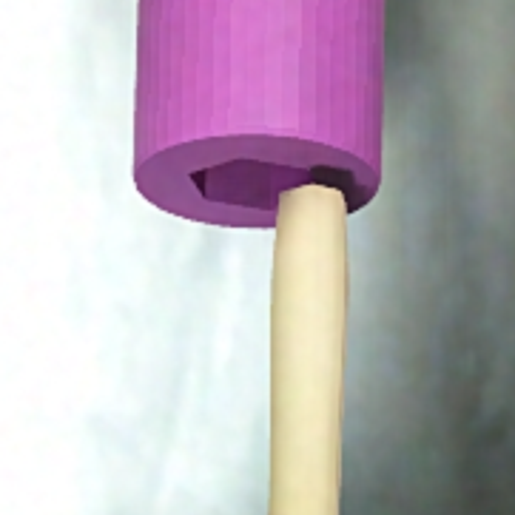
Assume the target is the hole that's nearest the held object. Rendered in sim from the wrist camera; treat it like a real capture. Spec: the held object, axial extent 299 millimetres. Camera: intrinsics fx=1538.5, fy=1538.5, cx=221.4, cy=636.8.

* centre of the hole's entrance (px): (256, 185)
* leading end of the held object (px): (313, 184)
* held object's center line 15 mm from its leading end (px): (308, 356)
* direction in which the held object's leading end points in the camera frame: [0.03, -1.00, 0.09]
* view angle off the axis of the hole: 68.3°
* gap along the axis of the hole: 1.8 mm
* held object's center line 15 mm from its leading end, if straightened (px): (309, 356)
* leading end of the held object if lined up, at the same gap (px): (256, 205)
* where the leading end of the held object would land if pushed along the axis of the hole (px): (313, 163)
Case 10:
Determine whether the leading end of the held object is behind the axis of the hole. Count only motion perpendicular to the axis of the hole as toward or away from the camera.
no
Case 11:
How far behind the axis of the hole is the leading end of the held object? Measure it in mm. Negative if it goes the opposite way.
-5.0
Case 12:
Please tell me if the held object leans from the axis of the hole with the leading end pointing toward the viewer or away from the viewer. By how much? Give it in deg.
toward, 0.1°
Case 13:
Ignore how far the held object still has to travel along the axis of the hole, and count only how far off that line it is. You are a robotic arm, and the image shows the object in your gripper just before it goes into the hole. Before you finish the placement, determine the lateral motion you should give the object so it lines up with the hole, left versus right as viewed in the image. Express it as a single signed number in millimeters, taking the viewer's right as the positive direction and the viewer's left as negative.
-4.9 mm
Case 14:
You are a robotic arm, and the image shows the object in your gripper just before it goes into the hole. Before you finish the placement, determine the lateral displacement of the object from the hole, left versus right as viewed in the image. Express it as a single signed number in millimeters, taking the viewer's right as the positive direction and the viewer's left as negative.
+4.9 mm
